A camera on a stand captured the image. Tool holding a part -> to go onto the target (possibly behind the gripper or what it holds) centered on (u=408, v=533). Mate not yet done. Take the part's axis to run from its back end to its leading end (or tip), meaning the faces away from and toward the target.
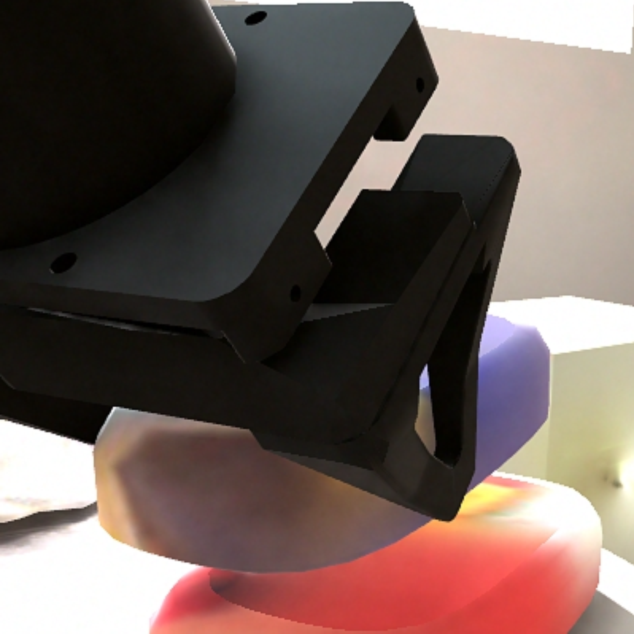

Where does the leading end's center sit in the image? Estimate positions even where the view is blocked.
(355, 465)
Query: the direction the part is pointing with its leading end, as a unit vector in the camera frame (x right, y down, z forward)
[-0.01, 0.97, 0.23]
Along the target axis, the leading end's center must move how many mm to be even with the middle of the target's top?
27 mm
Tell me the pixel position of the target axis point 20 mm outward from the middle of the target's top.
(412, 463)
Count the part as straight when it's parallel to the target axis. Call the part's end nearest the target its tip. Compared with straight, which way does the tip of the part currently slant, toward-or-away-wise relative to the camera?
Away from the camera
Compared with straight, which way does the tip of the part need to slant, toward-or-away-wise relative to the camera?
Toward the camera
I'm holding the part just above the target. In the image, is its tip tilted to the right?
Yes
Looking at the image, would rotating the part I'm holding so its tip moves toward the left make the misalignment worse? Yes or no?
No
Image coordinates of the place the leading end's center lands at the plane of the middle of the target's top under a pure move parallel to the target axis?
(351, 569)
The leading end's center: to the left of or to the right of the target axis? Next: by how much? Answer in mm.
left, 15 mm
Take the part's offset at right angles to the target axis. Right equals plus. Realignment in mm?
15 mm
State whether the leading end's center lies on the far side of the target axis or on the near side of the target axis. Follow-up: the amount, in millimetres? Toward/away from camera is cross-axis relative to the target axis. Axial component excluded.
near side, 26 mm
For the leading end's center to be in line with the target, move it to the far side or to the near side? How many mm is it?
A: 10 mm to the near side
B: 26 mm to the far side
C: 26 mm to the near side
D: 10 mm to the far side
B
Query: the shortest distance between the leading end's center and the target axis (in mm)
30 mm
